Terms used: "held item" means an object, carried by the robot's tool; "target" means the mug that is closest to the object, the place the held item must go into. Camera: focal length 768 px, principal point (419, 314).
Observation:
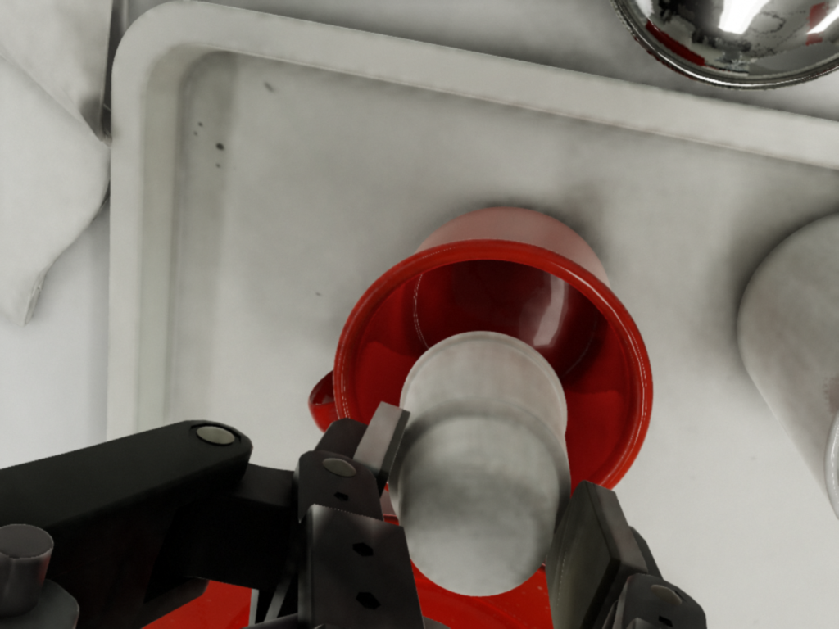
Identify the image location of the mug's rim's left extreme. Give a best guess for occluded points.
(347, 368)
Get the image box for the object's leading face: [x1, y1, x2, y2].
[400, 330, 566, 489]
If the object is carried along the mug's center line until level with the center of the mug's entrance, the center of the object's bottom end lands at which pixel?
(485, 395)
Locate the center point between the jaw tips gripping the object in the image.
(479, 480)
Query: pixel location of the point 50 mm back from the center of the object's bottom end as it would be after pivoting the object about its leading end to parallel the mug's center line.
(461, 518)
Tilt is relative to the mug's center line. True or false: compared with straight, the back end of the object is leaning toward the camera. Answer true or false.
true
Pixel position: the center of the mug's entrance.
(487, 397)
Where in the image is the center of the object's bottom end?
(482, 411)
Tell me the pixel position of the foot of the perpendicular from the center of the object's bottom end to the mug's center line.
(484, 413)
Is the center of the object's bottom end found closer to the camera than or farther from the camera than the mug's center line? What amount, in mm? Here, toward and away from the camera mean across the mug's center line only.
closer, 0.3 mm
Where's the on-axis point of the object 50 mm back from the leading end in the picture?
(477, 489)
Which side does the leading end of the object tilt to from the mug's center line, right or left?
left
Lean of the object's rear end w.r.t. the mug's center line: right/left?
right
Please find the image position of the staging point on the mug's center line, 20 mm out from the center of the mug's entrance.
(481, 430)
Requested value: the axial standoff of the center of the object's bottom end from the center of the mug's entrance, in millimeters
9.9 mm
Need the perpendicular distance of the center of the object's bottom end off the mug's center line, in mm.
0.8 mm
